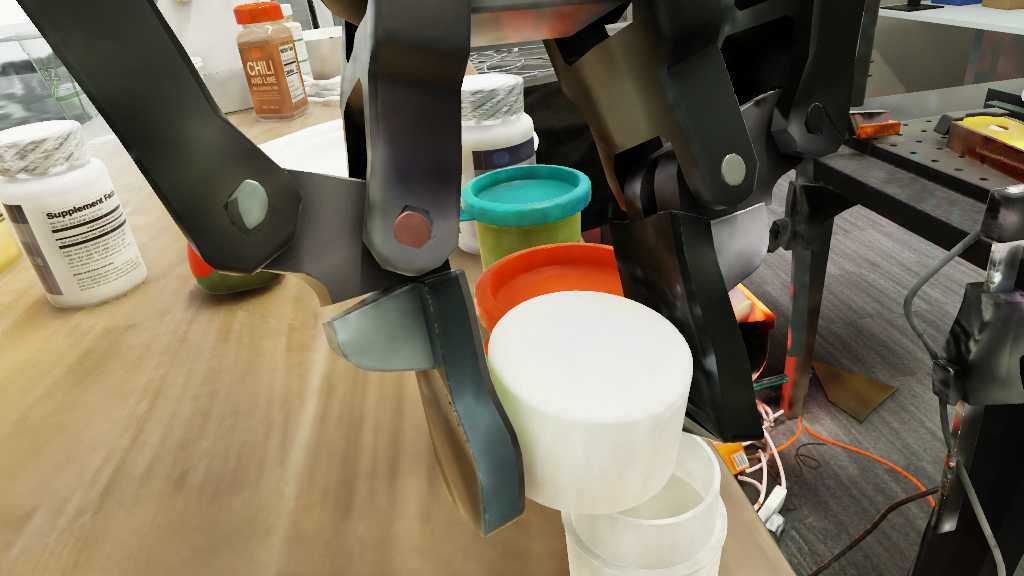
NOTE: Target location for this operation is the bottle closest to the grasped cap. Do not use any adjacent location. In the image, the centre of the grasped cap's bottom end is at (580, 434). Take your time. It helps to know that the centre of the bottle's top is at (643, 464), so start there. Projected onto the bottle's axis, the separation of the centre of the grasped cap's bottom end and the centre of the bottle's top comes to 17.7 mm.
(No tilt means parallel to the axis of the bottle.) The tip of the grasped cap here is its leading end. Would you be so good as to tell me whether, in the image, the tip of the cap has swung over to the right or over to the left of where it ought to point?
It has swung 7° over to the left.
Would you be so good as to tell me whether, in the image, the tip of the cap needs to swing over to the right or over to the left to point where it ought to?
It needs to swing 7° over to the right.
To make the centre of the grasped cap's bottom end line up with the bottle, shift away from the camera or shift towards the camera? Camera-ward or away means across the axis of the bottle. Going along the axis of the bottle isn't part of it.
away
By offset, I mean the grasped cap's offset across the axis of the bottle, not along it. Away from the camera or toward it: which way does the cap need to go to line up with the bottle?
away
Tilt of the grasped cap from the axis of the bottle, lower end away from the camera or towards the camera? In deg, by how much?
away, 4°
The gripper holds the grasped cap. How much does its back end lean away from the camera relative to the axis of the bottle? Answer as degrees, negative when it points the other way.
-4
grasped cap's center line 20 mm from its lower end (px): (589, 343)
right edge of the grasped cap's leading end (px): (677, 443)
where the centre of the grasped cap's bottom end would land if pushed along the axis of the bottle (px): (584, 507)
